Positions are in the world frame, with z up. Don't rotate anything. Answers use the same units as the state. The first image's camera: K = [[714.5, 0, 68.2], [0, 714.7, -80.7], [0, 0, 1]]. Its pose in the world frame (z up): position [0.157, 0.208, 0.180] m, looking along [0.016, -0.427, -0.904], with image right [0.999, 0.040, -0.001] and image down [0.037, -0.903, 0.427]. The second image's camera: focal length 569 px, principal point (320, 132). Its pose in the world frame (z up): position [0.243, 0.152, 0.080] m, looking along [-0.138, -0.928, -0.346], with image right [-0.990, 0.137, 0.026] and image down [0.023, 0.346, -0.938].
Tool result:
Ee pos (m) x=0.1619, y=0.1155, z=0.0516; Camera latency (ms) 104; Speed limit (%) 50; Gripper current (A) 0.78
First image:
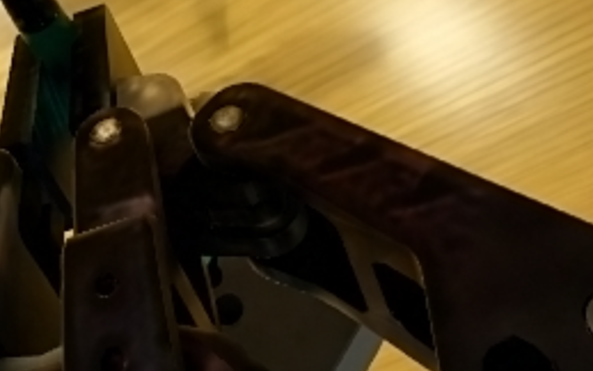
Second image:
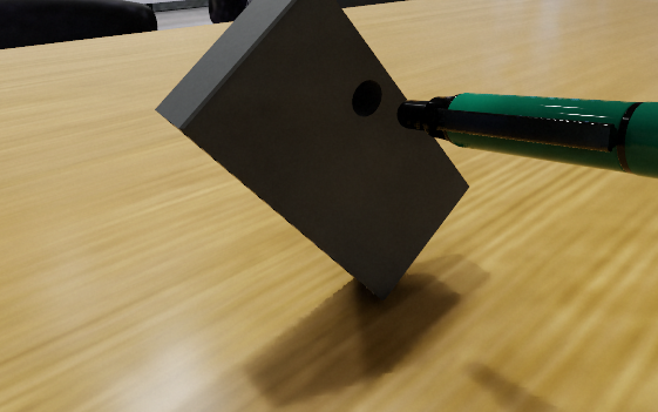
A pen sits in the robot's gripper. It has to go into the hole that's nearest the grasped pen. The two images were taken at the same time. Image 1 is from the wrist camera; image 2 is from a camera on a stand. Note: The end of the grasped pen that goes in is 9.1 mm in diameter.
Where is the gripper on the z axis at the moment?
0.0516
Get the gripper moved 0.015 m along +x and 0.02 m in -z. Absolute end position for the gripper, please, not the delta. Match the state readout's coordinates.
x=0.1769, y=0.1155, z=0.0316
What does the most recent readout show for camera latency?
104 ms
